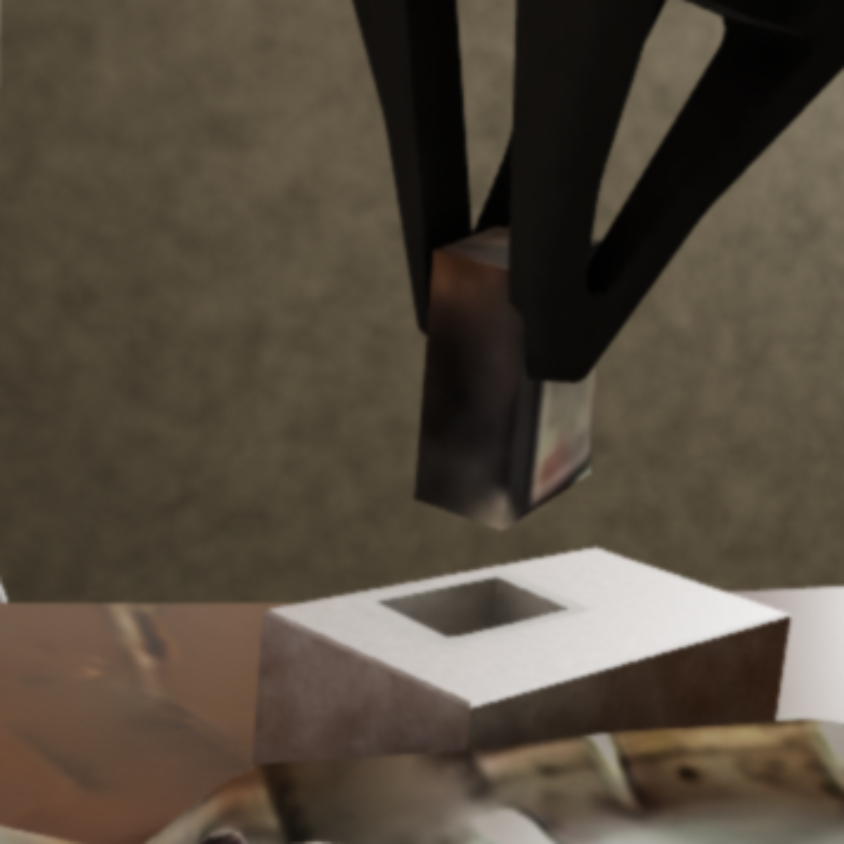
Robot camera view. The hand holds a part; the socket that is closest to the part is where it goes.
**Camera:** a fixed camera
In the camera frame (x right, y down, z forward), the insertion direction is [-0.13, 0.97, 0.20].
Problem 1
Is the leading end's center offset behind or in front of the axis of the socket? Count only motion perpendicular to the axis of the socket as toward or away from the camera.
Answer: In front
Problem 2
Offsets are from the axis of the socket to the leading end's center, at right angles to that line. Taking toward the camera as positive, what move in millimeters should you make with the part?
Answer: -26 mm
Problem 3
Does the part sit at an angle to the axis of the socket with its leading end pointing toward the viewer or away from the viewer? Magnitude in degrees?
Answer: Away, 11°
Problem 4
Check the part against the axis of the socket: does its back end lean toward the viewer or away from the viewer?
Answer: Toward
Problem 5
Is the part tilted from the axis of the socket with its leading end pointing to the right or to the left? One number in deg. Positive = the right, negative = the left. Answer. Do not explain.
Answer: 4
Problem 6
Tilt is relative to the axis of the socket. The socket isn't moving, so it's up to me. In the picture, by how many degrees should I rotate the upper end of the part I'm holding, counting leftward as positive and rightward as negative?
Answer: -4°
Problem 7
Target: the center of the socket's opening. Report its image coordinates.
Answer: (475, 605)
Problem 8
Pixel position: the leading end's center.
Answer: (505, 485)
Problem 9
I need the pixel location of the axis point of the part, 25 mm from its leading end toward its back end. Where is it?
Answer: (508, 338)
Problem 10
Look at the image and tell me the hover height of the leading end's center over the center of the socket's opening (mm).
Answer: 29 mm
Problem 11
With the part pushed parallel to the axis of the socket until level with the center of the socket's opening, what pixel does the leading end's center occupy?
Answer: (487, 655)
